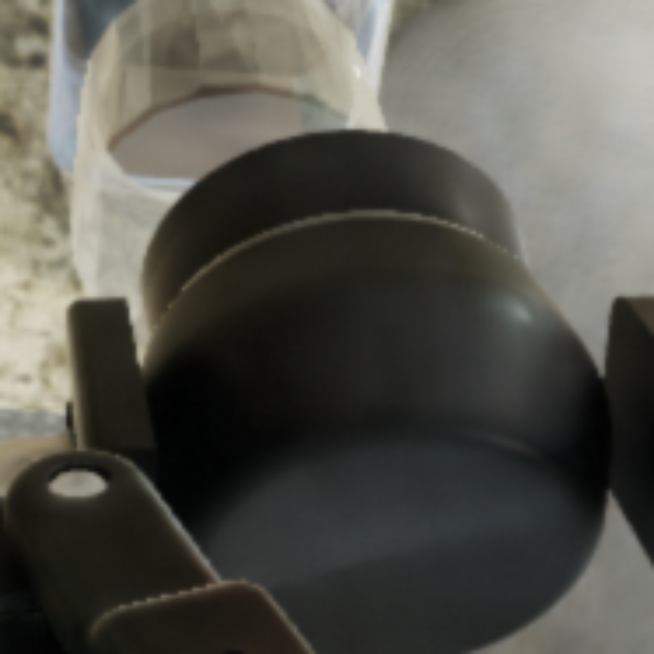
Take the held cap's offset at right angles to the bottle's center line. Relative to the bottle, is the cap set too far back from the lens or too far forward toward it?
Too far back from the lens, 3.1 mm.

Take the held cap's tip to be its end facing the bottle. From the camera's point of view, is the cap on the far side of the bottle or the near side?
The far side

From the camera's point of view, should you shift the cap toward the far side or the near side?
The near side

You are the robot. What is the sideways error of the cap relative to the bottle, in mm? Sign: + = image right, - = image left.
+10.5 mm

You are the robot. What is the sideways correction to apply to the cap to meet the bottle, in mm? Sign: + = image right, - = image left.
-10.5 mm

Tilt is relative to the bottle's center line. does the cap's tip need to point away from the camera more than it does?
yes

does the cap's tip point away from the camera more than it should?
no
